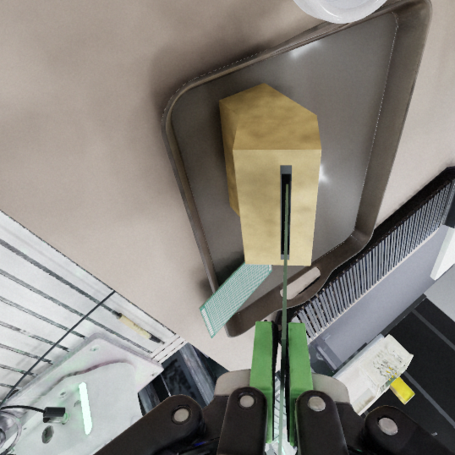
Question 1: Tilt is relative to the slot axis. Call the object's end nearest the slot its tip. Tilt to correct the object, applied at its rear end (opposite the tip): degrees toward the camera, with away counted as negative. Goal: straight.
-13.4°

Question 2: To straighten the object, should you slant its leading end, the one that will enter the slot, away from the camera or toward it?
toward
